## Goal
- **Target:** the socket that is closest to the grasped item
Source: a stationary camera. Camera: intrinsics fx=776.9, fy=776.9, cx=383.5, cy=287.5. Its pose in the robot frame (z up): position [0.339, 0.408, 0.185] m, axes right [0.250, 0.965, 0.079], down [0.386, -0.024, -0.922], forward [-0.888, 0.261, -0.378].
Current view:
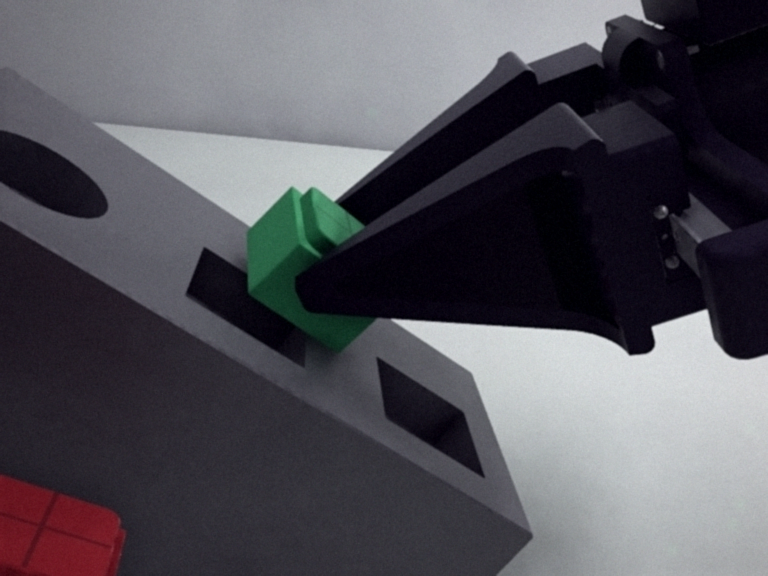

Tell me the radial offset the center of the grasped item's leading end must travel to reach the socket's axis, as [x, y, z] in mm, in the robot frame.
[12.1, -10.1, 5.0]
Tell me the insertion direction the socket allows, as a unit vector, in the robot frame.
[-0.10, -0.53, -0.84]
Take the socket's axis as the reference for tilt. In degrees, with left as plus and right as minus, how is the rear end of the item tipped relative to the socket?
-8°
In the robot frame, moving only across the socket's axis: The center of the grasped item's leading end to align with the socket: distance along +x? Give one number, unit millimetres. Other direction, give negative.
+12
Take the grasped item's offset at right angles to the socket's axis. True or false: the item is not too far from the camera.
False
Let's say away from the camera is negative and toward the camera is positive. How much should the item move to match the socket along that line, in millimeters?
+15 mm
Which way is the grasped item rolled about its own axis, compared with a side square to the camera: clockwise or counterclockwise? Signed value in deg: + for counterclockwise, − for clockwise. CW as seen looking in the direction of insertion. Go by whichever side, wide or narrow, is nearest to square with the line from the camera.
+27
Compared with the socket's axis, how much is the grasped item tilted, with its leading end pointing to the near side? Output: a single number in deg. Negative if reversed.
-3
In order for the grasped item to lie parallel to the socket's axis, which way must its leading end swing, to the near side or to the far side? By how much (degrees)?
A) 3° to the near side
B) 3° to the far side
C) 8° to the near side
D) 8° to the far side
A
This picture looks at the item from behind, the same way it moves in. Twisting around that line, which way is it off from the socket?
Counterclockwise.
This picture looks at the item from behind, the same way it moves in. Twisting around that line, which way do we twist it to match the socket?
Clockwise.
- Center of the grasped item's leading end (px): (291, 291)
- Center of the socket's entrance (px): (251, 304)
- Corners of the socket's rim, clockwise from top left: (203, 246), (306, 311), (304, 368), (184, 295)
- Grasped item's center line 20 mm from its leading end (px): (341, 243)
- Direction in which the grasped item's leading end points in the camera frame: [-0.70, 0.64, 0.30]
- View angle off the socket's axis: 68°
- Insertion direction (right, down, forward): [-0.60, 0.75, 0.26]
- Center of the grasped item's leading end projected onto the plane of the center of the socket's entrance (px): (283, 302)
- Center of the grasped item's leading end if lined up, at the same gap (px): (260, 293)
